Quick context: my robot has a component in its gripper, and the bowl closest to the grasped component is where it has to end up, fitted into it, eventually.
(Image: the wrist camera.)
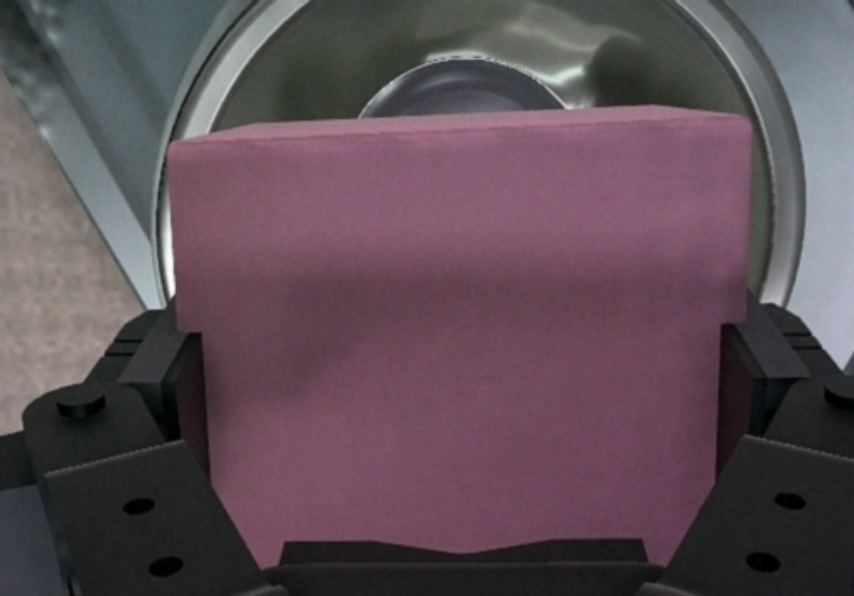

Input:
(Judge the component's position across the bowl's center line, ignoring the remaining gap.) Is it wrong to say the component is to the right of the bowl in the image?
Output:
Yes
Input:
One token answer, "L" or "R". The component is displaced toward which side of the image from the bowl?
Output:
L
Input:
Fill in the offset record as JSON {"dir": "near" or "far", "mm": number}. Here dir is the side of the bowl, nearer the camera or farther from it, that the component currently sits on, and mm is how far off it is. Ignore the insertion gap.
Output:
{"dir": "near", "mm": 2.9}
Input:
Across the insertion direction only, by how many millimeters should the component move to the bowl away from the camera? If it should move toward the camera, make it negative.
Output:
+2.9 mm
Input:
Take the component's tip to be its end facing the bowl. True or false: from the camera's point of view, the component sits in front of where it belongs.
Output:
True
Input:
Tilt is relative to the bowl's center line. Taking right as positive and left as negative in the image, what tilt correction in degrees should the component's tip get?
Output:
-2°
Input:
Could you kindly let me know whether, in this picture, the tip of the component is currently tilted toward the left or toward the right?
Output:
The tip is tilted toward the right.
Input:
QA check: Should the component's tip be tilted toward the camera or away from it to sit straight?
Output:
The tip should be tilted 11° toward the camera.
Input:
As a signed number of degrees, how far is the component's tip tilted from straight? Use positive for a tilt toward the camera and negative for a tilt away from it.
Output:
-11°
